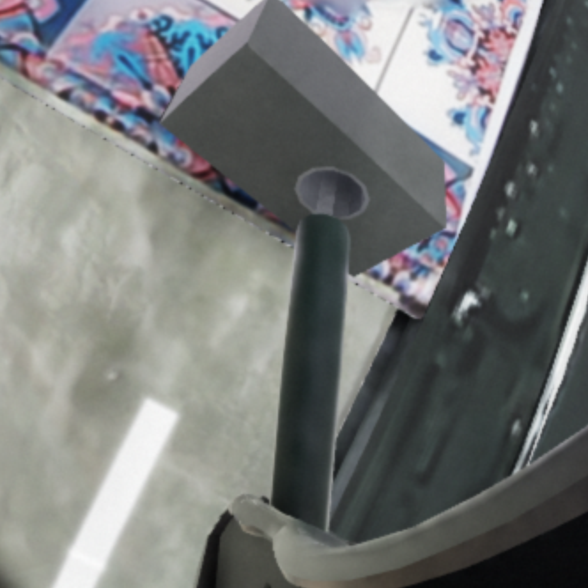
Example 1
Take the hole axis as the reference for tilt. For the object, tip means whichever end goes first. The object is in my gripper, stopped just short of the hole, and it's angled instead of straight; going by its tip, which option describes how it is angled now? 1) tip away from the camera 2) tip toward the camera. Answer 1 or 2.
1
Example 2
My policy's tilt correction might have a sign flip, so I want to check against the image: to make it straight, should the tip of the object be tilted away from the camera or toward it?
The tip should be tilted toward the camera.
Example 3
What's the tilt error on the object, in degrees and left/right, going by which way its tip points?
2° left
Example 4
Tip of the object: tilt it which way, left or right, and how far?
2° to the right
